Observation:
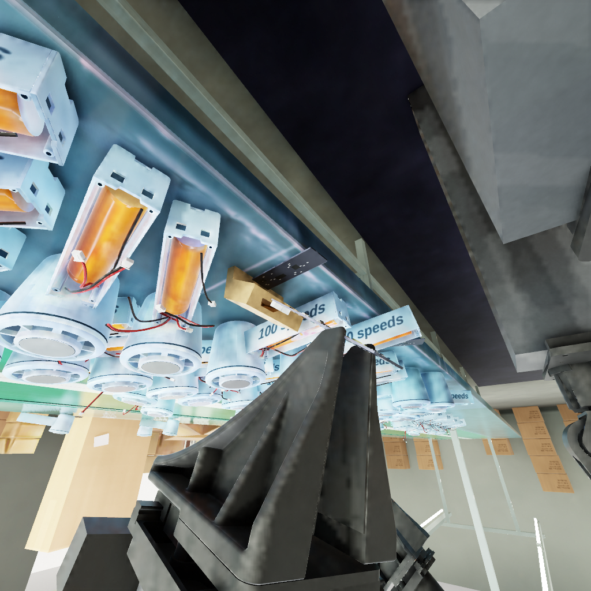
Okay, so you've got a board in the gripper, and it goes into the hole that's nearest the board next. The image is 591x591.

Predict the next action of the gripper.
Swing the board's tail end 7° toward the top of the picture and 17° further from the camera, pivoting on its leading end. Move the board 1.3 mm toward the bottom of the picture and 1.4 mm further from the camera. Then slide it straight in.
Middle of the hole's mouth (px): (270, 306)
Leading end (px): (280, 307)
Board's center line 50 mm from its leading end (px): (323, 330)
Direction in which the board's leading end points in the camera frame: [-0.49, -0.20, 0.85]
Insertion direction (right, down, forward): [-0.73, -0.15, 0.67]
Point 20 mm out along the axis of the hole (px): (290, 312)
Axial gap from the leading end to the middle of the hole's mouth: 11.3 mm
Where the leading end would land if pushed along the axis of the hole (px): (269, 304)
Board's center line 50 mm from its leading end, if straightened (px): (343, 323)
